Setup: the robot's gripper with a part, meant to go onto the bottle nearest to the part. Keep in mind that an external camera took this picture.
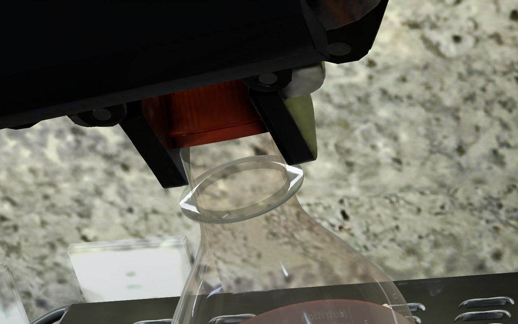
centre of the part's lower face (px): (228, 137)
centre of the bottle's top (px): (240, 185)
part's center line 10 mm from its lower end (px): (221, 99)
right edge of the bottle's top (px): (301, 166)
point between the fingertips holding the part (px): (241, 146)
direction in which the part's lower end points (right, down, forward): [0.18, 0.98, 0.06]
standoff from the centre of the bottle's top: 14 mm
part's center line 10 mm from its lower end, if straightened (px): (218, 103)
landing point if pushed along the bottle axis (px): (242, 183)

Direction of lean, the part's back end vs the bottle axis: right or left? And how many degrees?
right, 6°

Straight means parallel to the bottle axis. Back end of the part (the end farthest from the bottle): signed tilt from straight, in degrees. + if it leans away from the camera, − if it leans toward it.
22°

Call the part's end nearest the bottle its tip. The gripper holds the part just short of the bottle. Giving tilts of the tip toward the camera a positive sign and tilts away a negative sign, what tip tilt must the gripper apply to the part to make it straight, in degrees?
-22°
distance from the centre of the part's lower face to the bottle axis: 1 mm
